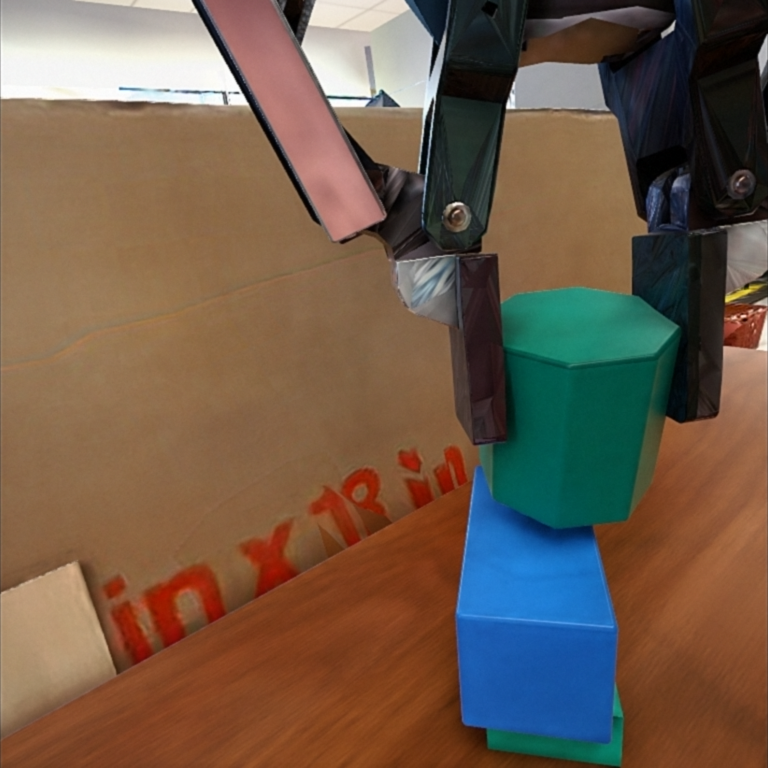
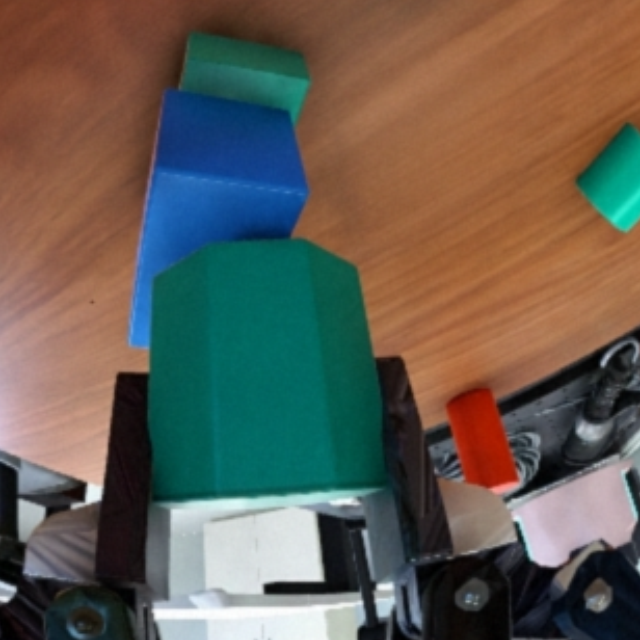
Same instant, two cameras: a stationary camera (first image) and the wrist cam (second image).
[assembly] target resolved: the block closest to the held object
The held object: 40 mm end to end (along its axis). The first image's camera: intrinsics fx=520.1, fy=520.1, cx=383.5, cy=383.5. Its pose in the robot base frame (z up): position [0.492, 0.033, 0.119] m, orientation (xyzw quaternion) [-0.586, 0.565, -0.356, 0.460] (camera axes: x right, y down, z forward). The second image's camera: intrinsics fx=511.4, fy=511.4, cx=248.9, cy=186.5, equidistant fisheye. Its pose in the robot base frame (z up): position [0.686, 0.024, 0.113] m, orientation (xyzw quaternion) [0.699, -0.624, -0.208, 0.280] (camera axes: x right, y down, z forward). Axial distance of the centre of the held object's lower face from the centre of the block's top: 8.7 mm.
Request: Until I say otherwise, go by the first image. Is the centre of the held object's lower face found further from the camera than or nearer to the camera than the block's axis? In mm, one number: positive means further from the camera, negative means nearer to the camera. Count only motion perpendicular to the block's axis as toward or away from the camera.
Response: +11.3
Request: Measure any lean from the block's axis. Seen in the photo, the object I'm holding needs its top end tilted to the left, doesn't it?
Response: Yes
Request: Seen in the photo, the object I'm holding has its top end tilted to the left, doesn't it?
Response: No
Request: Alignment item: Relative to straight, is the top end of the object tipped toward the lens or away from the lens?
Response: The top end is tipped 11° toward the lens.
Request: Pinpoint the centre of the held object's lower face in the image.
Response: x=561, y=470
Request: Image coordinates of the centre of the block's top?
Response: x=528, y=525
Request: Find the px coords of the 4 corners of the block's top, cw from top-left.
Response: x=474, y=463, x=579, y=465, x=620, y=629, x=454, y=615
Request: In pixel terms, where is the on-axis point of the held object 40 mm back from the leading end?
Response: x=575, y=320
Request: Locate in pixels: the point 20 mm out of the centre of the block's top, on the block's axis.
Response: x=527, y=449
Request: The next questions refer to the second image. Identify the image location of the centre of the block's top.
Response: x=203, y=284
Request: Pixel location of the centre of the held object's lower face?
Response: x=254, y=290
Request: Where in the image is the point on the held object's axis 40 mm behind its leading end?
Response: x=270, y=502
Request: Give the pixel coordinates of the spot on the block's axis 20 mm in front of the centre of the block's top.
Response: x=203, y=365
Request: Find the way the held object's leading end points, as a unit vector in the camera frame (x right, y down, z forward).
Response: [-0.06, -0.78, 0.62]
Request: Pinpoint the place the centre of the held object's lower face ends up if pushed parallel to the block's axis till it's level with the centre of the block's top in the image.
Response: x=252, y=256
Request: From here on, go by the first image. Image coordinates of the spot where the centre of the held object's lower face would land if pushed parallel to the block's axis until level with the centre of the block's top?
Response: x=560, y=501
